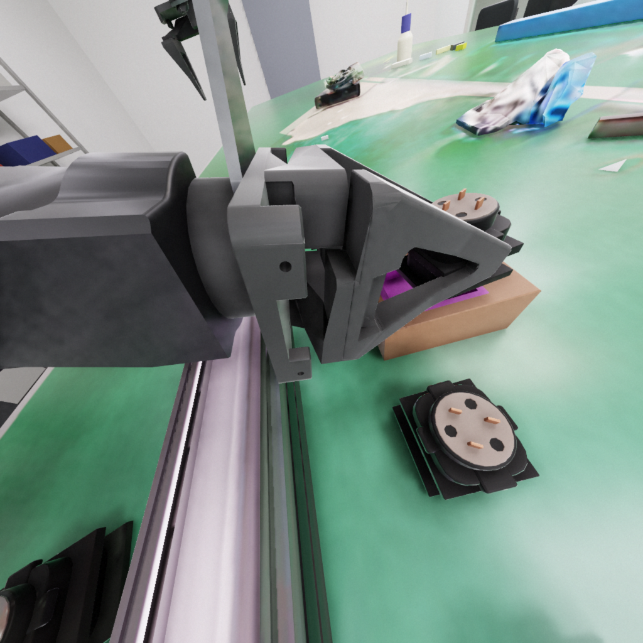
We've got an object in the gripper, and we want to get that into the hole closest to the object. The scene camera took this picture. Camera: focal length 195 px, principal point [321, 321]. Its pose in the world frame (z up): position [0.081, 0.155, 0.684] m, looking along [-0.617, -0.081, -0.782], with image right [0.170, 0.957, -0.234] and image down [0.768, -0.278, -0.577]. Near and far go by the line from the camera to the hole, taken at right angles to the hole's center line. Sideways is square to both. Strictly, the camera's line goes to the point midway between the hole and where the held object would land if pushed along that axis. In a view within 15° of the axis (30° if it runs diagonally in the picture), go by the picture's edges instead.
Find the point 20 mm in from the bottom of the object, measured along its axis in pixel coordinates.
[452, 238]

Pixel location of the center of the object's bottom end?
[443, 270]

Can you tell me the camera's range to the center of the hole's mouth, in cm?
14.5 cm

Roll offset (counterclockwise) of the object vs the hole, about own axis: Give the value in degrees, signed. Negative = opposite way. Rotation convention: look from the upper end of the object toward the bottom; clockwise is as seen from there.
6.2

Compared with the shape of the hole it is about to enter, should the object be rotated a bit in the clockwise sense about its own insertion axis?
Yes

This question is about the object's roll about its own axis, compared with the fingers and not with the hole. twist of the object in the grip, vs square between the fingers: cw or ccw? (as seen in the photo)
ccw

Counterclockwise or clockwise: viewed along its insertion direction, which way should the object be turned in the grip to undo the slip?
It should be turned clockwise in the grip.

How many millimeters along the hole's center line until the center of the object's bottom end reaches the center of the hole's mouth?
9.4 mm

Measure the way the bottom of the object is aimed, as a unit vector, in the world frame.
[0.06, 0.00, -1.00]

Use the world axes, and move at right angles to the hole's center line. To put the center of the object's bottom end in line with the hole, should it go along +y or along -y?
-y

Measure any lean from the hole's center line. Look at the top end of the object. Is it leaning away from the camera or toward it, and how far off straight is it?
Away from the camera, 2.5 degrees

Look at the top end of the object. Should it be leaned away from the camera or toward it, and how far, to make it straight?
Toward the camera, 2.5 degrees

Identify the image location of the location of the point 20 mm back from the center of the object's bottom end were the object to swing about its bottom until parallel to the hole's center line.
[453, 239]

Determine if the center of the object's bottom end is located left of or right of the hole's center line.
Right

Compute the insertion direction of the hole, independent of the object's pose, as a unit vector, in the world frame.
[0.00, 0.00, -1.00]

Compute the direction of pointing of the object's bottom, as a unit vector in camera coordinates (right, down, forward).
[0.24, 0.62, 0.75]

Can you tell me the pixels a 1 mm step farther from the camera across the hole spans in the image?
1.1

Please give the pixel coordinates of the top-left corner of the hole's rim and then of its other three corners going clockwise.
[373, 269], [437, 249], [478, 290], [397, 313]

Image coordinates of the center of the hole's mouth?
[419, 278]

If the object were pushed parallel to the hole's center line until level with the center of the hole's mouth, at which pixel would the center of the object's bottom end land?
[439, 281]
